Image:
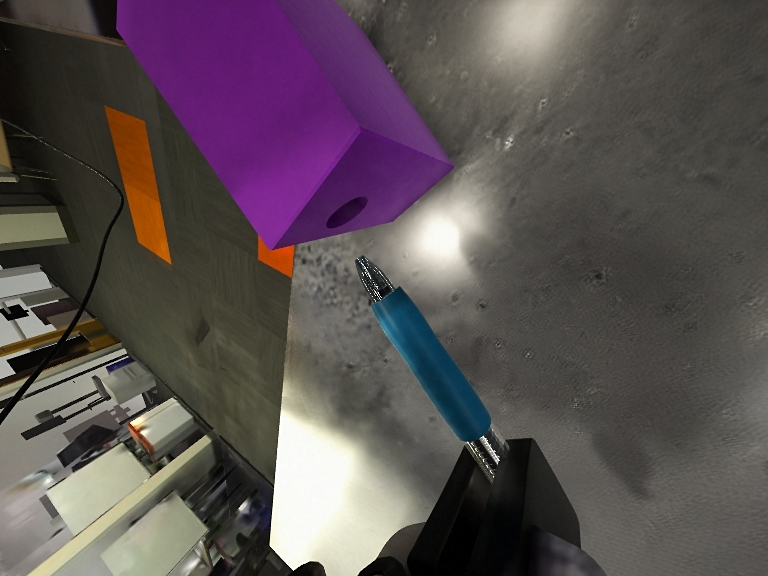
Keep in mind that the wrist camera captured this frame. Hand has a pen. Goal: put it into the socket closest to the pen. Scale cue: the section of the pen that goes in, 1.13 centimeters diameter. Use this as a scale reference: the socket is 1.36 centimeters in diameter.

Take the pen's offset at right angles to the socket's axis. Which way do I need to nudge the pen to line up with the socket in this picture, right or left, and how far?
Right, 4.2 mm
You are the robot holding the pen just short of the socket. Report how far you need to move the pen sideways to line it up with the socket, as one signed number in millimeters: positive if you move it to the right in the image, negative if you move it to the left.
+4.2 mm
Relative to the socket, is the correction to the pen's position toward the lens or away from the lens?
Away from the lens
